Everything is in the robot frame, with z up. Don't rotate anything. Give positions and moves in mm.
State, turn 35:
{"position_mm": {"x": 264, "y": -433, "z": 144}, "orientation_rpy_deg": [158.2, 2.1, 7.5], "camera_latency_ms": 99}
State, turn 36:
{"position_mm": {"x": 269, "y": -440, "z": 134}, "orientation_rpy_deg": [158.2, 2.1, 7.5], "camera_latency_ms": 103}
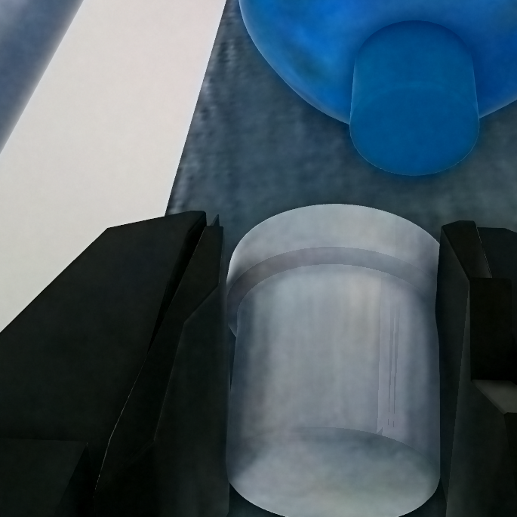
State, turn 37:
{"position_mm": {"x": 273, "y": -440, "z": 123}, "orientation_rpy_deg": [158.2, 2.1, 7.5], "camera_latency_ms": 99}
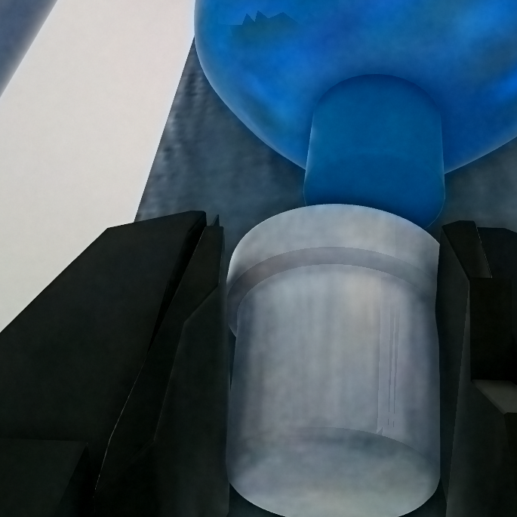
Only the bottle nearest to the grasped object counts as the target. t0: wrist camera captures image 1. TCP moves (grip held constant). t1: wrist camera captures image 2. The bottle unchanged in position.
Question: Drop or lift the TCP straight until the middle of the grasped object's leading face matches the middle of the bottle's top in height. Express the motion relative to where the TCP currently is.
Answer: {"x": 0, "y": 0, "z": -3}

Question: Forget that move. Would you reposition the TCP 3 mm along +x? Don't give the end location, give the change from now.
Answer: {"x": 3, "y": 0, "z": 0}

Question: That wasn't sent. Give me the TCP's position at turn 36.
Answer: {"x": 269, "y": -440, "z": 134}

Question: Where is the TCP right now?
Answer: {"x": 273, "y": -440, "z": 123}
